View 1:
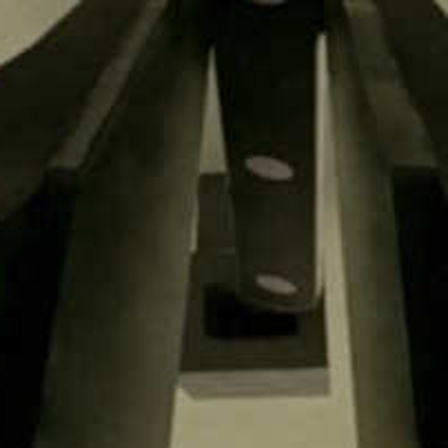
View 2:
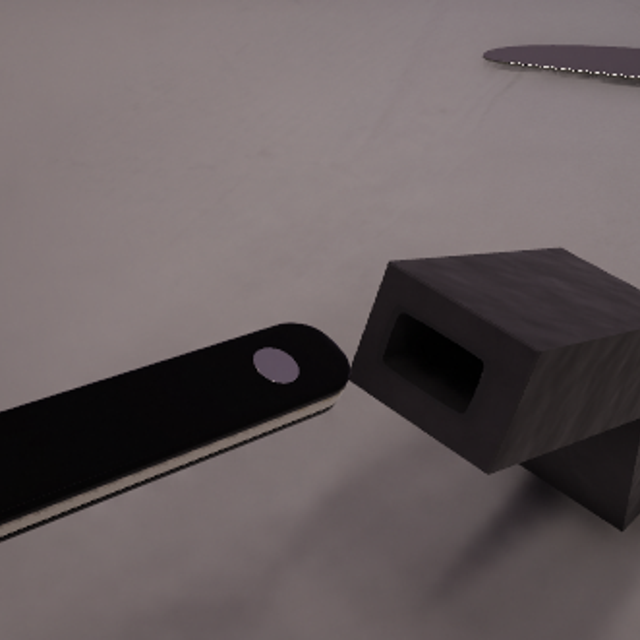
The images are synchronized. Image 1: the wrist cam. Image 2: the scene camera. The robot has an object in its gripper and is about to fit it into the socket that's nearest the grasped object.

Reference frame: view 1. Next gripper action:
Tilt the object's tail end 10 deg down in the image, pivoting on its leading end. Turn it 15 deg counterclockwise, as seen from its tail end. Shift the object 6.1 mm left. Then guide it straight in.
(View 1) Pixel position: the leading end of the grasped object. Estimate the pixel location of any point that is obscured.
[281, 292]
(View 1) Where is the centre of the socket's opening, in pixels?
[250, 309]
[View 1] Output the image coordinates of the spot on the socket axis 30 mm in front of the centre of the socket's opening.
[239, 282]
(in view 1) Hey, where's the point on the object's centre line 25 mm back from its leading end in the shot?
[278, 238]
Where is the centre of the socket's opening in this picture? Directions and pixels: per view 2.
[431, 362]
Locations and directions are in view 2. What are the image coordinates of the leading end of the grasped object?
[333, 357]
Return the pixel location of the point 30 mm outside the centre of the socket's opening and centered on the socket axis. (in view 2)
[300, 390]
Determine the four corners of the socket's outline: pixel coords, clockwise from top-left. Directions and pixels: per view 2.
[400, 308], [487, 362], [464, 417], [380, 362]
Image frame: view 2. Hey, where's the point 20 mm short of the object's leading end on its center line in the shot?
[225, 395]
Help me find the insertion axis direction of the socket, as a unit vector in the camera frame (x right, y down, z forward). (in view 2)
[0.60, -0.11, 0.79]
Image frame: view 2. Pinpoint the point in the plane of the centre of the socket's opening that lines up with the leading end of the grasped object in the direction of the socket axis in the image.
[400, 344]
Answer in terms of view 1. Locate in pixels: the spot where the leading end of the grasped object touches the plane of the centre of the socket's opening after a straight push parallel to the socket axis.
[284, 306]
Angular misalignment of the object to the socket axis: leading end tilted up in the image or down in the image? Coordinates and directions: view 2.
Up
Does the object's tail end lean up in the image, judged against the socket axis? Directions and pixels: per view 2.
No
